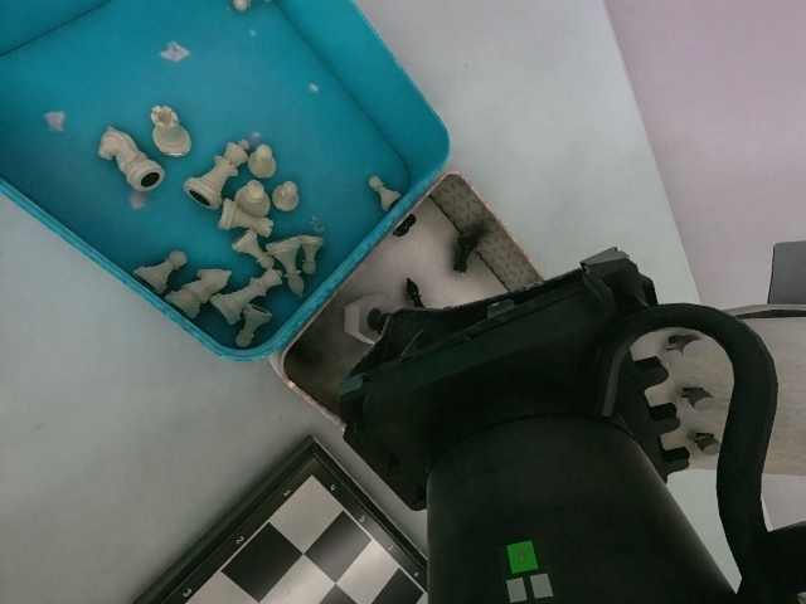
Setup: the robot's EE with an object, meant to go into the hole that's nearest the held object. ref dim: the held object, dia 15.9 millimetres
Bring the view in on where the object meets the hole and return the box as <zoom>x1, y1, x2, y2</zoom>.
<zoom>320, 240, 450, 370</zoom>
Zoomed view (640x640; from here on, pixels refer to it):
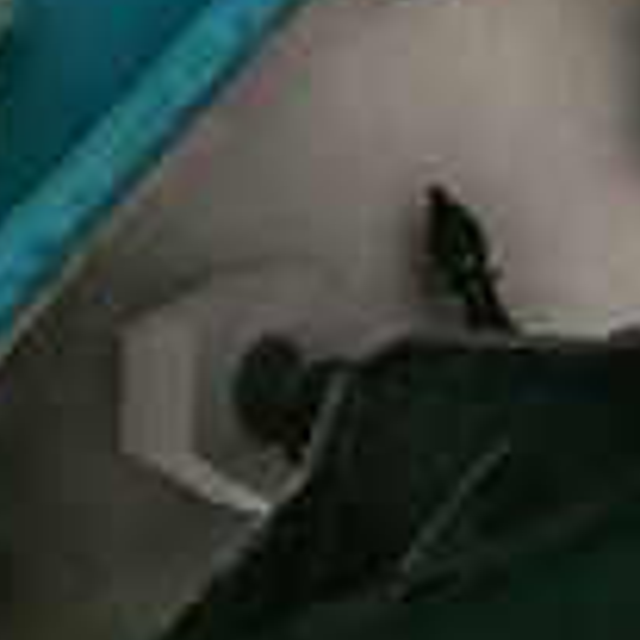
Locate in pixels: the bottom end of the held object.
(328, 419)
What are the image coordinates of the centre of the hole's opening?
(295, 392)
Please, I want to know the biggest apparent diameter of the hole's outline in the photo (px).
132 px
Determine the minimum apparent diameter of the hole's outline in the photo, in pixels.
121 px
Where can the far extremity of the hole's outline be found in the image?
(355, 396)
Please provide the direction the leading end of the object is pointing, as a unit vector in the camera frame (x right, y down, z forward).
[-0.50, 0.04, 0.86]
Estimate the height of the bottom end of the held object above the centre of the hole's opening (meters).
0.001 m
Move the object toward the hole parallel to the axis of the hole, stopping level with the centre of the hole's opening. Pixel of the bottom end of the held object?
(326, 418)
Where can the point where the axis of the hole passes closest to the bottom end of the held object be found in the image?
(297, 392)
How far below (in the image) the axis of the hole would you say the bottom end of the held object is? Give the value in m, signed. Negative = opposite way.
0.003
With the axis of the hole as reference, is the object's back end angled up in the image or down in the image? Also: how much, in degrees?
Hard to tell from this view: probably between 6° up and 25° down. A closer look or another angle would help.
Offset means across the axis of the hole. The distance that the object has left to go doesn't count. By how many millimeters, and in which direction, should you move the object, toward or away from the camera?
5 mm toward the camera
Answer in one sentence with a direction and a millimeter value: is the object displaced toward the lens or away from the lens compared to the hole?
It is displaced 5 mm away from the lens.
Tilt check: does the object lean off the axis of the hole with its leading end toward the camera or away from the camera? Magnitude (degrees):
Hard to tell from this view: probably between 14° toward and 17° away. A closer look or another angle would help.
